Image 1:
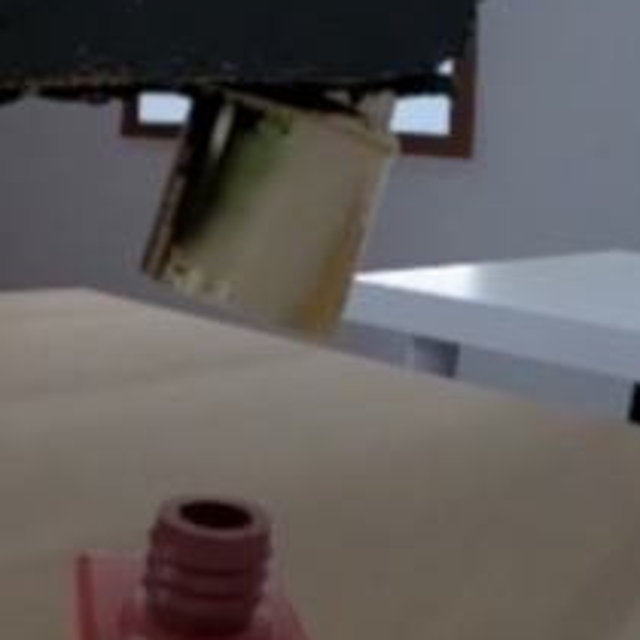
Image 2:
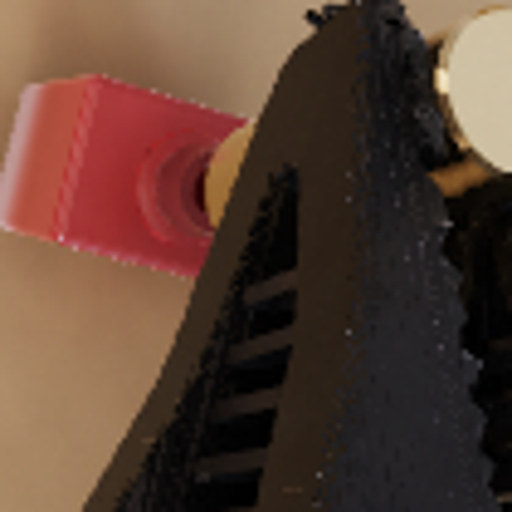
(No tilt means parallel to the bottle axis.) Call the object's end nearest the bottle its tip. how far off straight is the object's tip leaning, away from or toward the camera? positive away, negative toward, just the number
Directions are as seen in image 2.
-3°

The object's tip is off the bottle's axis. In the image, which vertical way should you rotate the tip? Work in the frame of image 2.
Up

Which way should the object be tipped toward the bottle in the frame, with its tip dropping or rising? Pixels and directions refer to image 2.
rising

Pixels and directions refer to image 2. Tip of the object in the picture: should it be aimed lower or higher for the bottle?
higher
